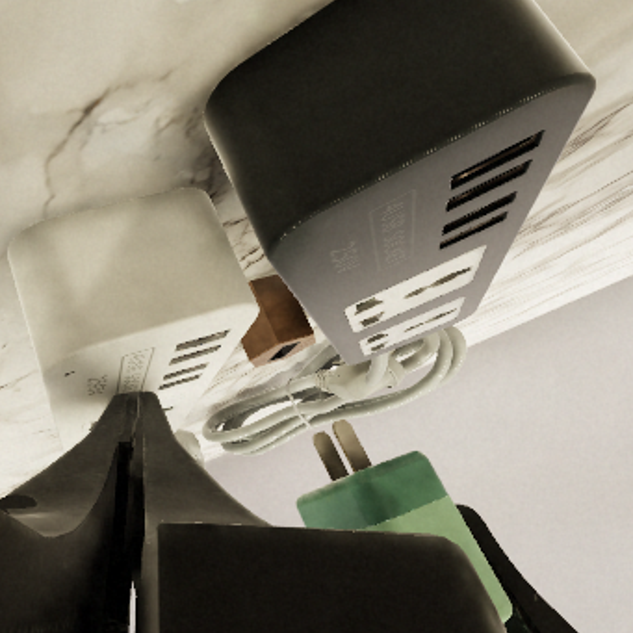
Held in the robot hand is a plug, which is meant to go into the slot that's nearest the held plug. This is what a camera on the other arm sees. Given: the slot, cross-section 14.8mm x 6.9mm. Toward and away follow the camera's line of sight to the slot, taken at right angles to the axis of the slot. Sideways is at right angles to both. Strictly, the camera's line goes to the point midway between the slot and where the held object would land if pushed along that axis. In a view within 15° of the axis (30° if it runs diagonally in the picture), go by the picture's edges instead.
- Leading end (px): [327, 426]
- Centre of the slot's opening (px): [283, 352]
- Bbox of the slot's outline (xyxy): [267, 341, 300, 361]
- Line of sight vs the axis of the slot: 78°
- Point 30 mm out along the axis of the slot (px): [319, 432]
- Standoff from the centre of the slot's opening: 30 mm
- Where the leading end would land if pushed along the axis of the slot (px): [289, 343]
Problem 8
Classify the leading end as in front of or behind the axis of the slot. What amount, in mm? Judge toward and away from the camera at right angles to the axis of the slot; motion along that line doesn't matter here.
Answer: Hard to tell from this view: probably between 16 mm in front and 3 mm in front. I'd look again from closer, or from another side.
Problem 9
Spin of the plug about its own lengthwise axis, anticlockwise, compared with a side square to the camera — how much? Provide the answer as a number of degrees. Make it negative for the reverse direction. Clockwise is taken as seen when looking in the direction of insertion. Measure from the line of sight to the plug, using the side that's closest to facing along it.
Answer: -34
